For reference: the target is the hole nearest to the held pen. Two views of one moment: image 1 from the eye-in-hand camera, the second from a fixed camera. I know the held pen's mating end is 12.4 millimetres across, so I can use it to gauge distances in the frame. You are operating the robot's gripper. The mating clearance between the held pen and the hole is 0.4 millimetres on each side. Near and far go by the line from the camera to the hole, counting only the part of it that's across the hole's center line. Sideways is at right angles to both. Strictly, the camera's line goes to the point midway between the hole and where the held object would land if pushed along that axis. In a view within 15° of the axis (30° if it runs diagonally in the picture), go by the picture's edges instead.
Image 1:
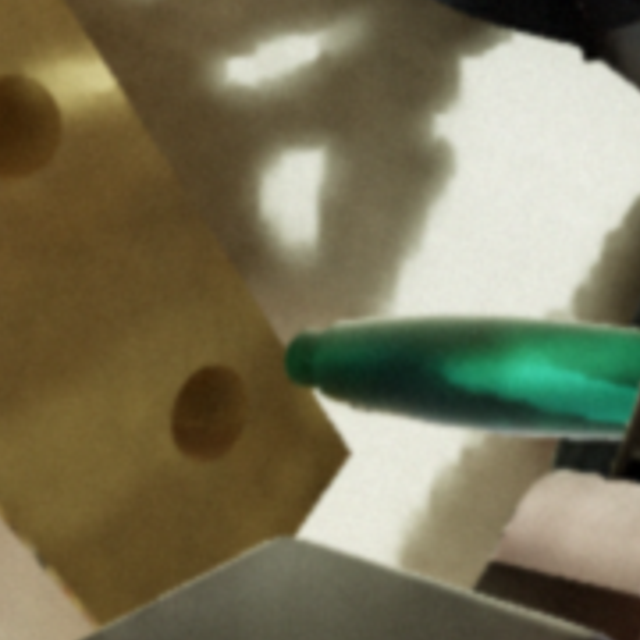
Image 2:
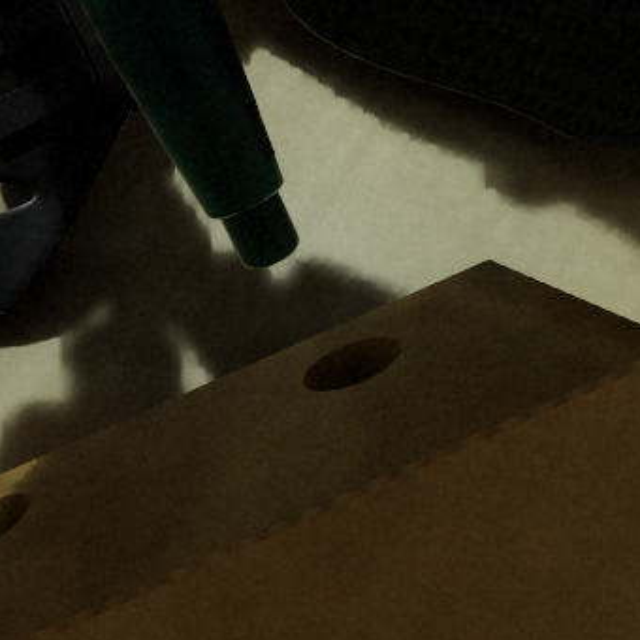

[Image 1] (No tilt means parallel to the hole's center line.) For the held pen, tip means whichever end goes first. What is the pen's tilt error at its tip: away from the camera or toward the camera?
The tip is off by 3° away from the camera.

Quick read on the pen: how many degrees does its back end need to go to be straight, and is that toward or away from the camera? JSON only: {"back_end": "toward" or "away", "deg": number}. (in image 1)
{"back_end": "away", "deg": 3}

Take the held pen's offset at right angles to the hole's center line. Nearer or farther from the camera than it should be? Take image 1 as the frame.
farther

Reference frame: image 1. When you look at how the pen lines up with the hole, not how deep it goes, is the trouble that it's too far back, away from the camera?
Yes

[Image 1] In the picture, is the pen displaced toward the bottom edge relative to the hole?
No

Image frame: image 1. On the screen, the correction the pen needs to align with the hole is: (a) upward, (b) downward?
(b) downward

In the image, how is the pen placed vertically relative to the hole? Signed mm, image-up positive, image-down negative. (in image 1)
+9 mm
